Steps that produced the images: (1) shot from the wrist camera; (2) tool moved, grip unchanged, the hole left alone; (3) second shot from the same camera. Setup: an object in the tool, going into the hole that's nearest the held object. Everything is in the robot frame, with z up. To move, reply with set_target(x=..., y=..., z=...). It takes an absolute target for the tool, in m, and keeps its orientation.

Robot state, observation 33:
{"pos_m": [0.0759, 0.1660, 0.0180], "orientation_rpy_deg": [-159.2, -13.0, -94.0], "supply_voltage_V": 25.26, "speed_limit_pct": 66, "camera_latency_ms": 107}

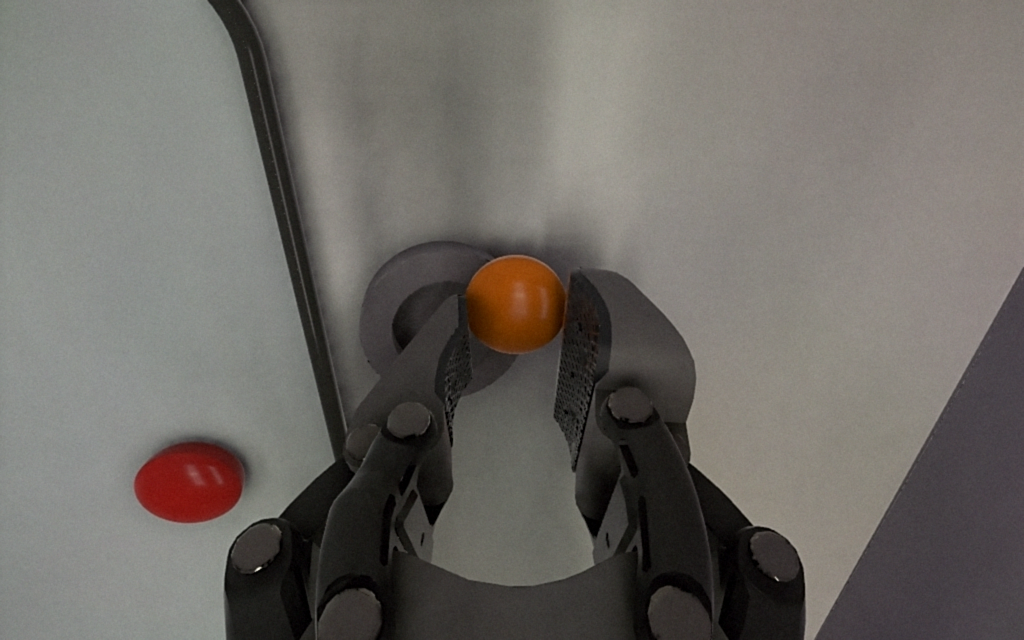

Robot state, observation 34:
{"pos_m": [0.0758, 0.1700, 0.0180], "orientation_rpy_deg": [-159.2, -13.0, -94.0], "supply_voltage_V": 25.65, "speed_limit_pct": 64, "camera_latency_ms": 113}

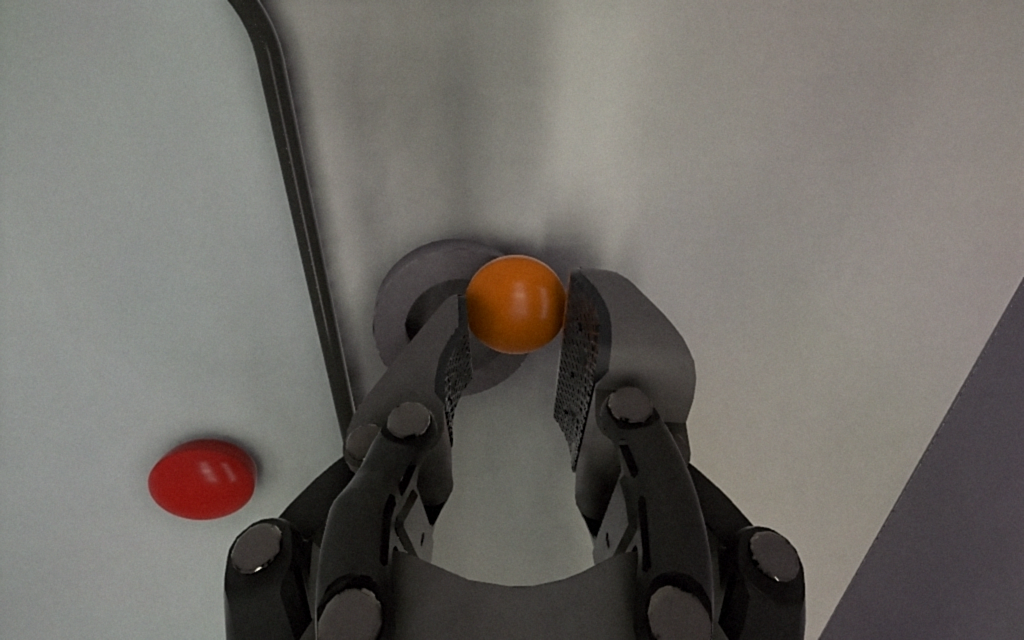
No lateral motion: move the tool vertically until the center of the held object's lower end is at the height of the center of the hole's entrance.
set_target(x=0.0758, y=0.1700, z=0.0118)
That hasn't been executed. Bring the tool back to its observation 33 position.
set_target(x=0.0759, y=0.1660, z=0.0180)
